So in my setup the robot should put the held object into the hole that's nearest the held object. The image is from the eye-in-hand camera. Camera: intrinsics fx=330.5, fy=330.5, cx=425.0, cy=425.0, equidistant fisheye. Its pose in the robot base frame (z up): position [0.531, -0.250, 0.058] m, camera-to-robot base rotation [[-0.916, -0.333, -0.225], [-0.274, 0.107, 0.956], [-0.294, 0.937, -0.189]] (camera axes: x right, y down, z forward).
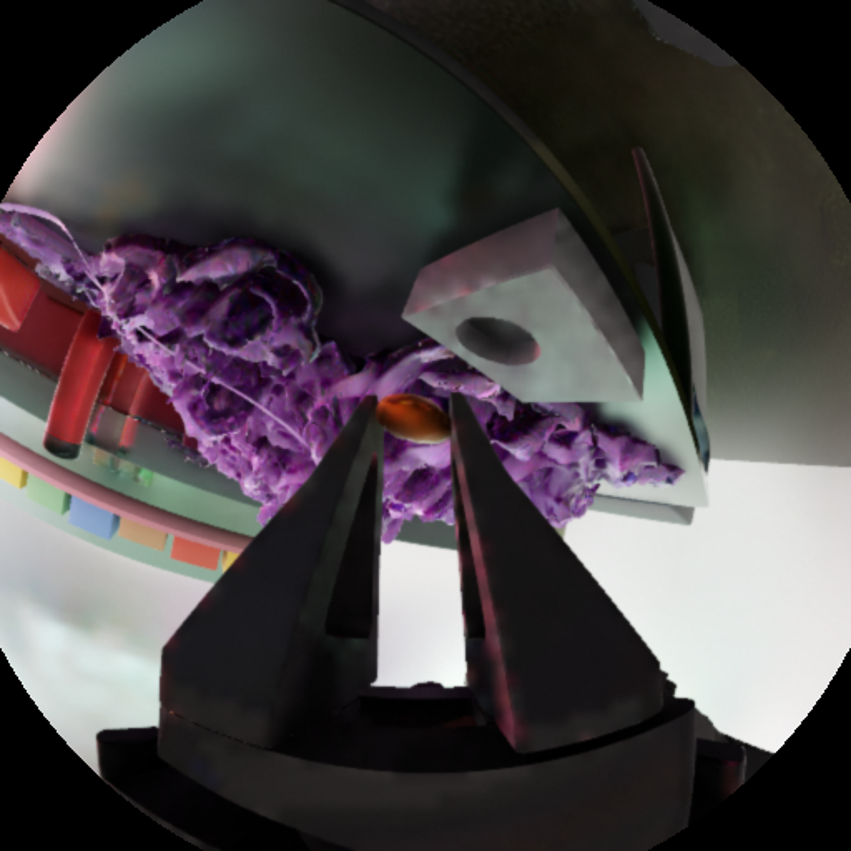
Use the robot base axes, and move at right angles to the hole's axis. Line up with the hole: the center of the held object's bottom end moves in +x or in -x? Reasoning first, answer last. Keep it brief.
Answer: Move right ≈ 15.5 mm, along [-0.96, -0.28, 0.00]
Move away from the camera ≈ -10.3 mm, along [-0.28, 0.96, 0.00]
x: 15.5 × -0.96 + -10.3 × -0.28 = -12.0 mm
=> -x
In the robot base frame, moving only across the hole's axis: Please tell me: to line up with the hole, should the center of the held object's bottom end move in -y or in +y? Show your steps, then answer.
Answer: Move right ≈ 15.5 mm, along [-0.96, -0.28, 0.00]
Move away from the camera ≈ -10.3 mm, along [-0.28, 0.96, 0.00]
y: 15.5 × -0.28 + -10.3 × 0.96 = -14.2 mm
=> -y
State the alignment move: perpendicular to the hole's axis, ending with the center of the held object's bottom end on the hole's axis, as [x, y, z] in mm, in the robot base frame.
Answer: [-12.0, -14.1, 0.0]
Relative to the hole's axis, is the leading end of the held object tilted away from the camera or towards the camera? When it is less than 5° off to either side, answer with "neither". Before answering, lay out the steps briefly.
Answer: If it were straight, the held object would be seen about 75° from end-on
It's seen about 73° from end-on
Its back end leans 75 - 73 = 2° towards the camera, so its leading end points away from the camera
=> neither
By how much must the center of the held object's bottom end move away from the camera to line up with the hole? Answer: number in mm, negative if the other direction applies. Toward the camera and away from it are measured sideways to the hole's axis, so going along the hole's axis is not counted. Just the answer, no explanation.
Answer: -10.3
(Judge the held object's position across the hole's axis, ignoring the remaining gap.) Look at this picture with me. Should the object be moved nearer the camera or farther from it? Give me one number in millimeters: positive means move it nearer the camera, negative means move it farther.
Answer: +10.3 mm
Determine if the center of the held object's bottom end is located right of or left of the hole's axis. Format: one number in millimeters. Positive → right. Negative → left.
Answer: -15.5
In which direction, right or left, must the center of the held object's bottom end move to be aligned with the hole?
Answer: right
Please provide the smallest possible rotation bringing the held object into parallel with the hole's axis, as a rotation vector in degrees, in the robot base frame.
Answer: [-2, 1, 0]
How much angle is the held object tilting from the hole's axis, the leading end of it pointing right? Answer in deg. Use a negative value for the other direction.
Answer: -2
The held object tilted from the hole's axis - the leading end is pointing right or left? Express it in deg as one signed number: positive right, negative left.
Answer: -2
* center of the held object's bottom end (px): (420, 397)
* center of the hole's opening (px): (497, 343)
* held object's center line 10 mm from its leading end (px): (410, 432)
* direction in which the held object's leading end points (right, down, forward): [0.26, -0.94, 0.22]
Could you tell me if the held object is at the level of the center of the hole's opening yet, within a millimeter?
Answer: no
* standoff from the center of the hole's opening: 16.9 mm
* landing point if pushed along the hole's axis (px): (438, 343)
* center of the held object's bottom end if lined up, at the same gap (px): (482, 404)
